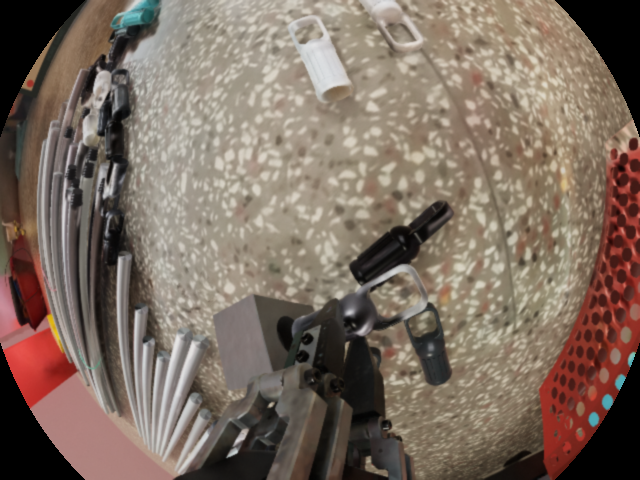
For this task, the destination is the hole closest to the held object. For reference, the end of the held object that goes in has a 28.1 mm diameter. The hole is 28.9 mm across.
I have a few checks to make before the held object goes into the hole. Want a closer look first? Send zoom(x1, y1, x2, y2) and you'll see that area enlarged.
zoom(270, 190, 490, 410)
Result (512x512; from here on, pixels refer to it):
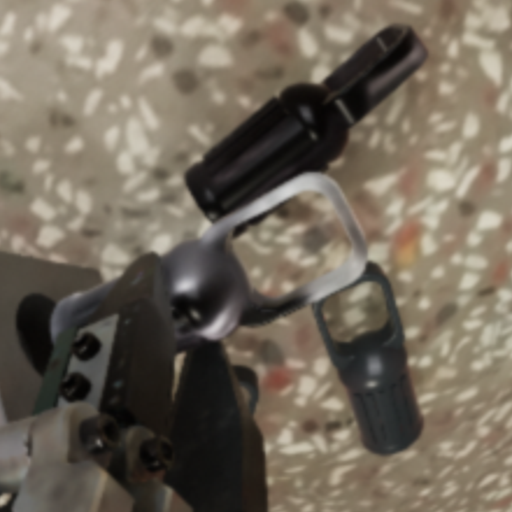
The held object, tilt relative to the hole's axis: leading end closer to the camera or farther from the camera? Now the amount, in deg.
Farther, 4 deg
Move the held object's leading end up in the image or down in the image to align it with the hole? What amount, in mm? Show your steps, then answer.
Leading end at (82, 342), hole at (49, 337)
Gap along the axis ≈ 8.6 mm
Pushed straight in, it lands at (59, 351)
Its miss has a component of 16.2 px down in the image
Scale that way ≈ 3.38 px/mm
Offset = 16.2 / 3.38 = 4.8 mm
Answer: Up, 4.8 mm
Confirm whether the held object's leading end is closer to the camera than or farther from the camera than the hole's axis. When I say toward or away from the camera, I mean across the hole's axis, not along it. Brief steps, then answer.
Leading end at (82, 342), hole at (49, 337)
Gap along the axis ≈ 8.6 mm
Pushed straight in, it lands at (59, 351)
Its miss has a component of 3.5 px farther from the camera
Scale that way ≈ 1.86 px/mm
Offset = 3.5 / 1.86 = 1.9 mm
Answer: Farther
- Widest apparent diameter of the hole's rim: 96 px
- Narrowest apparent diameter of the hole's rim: 54 px
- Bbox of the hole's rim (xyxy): [15, 293, 79, 383]
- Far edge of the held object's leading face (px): (105, 332)
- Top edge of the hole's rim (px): (30, 292)
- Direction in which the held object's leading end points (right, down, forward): [-0.79, 0.51, 0.34]
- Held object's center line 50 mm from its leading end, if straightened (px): (241, 273)
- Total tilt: 4 deg
